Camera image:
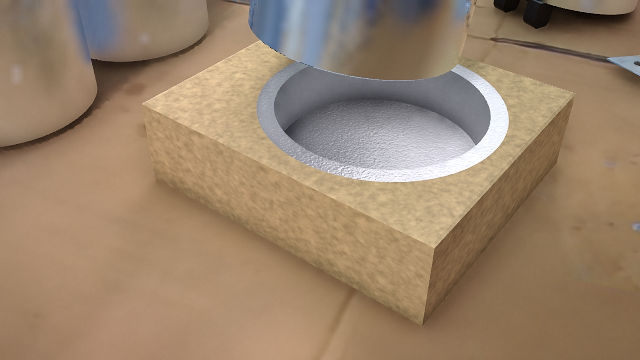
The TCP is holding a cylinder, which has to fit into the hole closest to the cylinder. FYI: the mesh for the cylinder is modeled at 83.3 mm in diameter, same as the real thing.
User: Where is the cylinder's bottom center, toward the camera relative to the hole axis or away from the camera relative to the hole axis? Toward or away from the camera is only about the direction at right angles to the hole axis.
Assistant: away
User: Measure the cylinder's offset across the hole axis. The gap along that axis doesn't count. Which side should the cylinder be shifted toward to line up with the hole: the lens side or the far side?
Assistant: the lens side
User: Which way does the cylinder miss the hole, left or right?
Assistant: left
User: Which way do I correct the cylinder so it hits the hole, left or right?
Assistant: right
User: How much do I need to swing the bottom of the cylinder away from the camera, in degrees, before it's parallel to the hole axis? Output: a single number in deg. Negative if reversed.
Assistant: +6.1
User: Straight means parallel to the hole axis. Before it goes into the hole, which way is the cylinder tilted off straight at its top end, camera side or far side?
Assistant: Far side
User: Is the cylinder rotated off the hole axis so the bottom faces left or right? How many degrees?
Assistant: left, 8.0°
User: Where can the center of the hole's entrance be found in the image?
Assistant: [381, 104]
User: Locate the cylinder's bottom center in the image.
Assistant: [354, 34]
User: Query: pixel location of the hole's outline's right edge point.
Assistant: [490, 110]
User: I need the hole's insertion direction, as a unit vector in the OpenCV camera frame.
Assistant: [-0.01, 0.79, 0.62]
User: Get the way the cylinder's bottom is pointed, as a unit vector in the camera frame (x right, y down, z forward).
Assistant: [-0.16, 0.83, 0.54]
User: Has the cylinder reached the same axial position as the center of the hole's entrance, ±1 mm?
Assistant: no
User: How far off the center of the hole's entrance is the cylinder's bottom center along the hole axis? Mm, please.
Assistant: 22.9 mm
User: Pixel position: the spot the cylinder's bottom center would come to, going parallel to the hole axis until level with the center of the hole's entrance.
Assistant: [352, 85]
